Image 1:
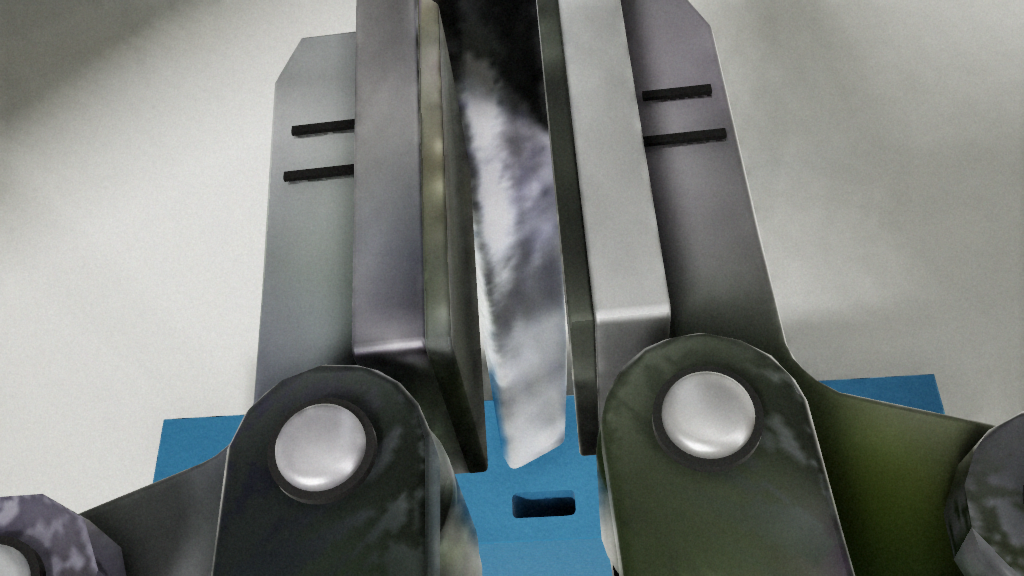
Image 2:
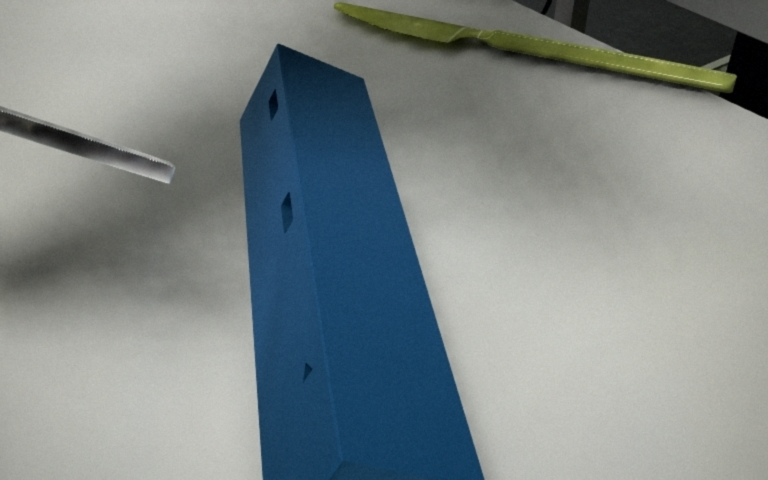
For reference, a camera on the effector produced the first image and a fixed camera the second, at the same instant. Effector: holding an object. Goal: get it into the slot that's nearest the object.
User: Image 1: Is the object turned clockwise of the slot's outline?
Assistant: No.

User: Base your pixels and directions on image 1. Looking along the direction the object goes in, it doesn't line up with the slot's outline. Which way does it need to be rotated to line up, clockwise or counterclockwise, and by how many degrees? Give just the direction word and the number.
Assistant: clockwise 27

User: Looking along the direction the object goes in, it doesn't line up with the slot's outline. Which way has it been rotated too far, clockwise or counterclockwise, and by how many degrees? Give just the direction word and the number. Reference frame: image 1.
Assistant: counterclockwise 27
